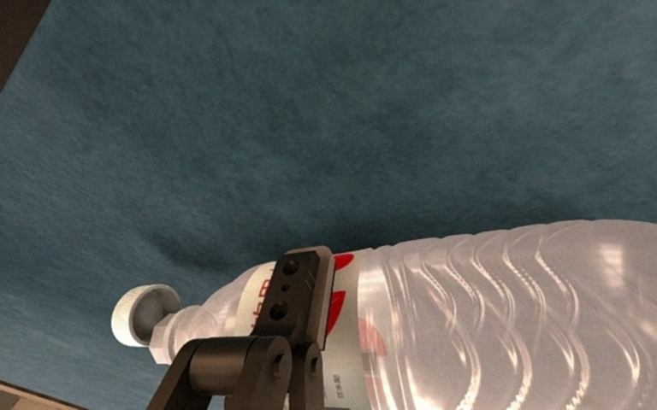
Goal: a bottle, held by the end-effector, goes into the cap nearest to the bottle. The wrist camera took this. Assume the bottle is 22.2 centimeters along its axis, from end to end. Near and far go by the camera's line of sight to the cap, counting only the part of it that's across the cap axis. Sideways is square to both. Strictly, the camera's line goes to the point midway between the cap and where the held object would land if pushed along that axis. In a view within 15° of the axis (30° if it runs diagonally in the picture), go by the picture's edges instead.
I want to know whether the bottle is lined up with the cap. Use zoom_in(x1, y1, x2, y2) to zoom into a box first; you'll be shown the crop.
zoom_in(100, 250, 250, 400)
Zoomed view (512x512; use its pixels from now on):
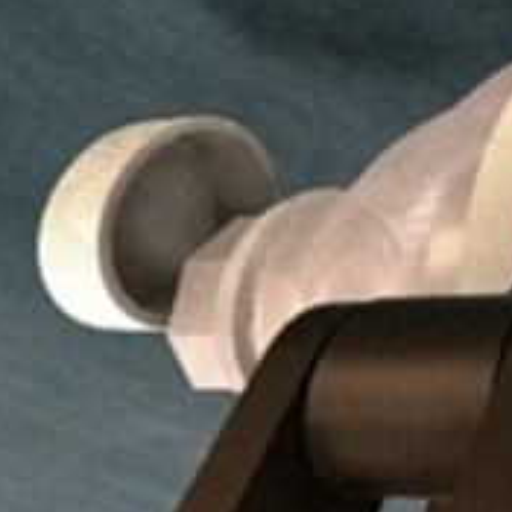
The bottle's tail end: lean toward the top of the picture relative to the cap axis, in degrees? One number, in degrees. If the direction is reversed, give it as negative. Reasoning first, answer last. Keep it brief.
Leading end at (242, 301)
30 mm back along its center line: (390, 295)
If it were straight, that would be at (391, 301)
The difference has a component of 6.5 px toward the top of the picture
At about 7.28 px/mm, that's 6.5 / 7.28 = 0.9 mm
Its tail end leans asin(0.9 / 30) = 2° that way, so its leading end points toward the bottom of the picture
Final answer: +2
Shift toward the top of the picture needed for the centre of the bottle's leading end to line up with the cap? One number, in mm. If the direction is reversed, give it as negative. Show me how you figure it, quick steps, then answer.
Leading end at (242, 301), cap at (195, 219)
Gap along the axis ≈ 2.3 mm
Pushed straight in, it lands at (231, 301)
Its miss has a component of 85.2 px toward the bottom of the picture
Scale that way ≈ 6.86 px/mm
Offset = 85.2 / 6.86 = 12.4 mm
Final answer: +12.4
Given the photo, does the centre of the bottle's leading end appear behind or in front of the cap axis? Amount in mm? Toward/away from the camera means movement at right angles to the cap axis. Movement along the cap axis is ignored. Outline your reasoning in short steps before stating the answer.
Leading end at (242, 301), cap at (195, 219)
Gap along the axis ≈ 2.3 mm
Pushed straight in, it lands at (231, 301)
Its miss has a component of 51.9 px away from the viewer
Scale that way ≈ 5.33 px/mm
Offset = 51.9 / 5.33 = 9.7 mm
Final answer: 9.7 mm behind
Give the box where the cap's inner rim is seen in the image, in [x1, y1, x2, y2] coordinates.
[109, 128, 268, 315]
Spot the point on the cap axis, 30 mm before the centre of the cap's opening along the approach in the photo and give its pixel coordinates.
(344, 213)
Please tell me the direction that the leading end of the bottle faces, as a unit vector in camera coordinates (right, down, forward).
[-0.93, 0.18, 0.31]
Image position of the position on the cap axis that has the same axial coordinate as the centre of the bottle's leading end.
(206, 218)
